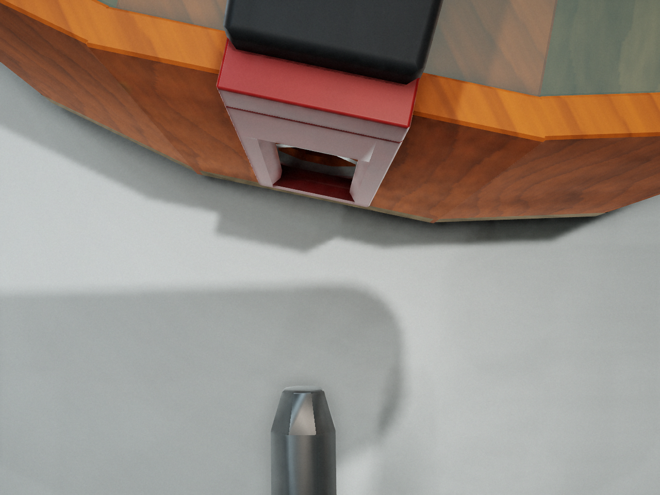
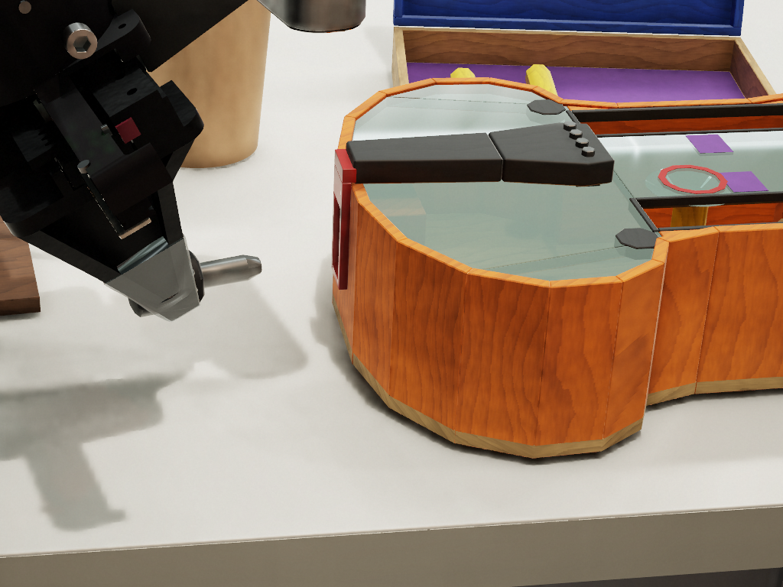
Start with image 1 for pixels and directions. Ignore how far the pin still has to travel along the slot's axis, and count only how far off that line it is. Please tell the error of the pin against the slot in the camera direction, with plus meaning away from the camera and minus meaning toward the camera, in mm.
+6.8 mm

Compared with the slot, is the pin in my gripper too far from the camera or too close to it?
It's too far from the camera.

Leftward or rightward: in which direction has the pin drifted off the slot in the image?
Rightward

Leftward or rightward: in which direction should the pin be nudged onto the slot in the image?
Leftward

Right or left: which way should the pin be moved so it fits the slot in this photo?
left

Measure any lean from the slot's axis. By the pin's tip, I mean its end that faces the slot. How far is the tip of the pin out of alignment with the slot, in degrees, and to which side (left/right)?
12 degrees, left
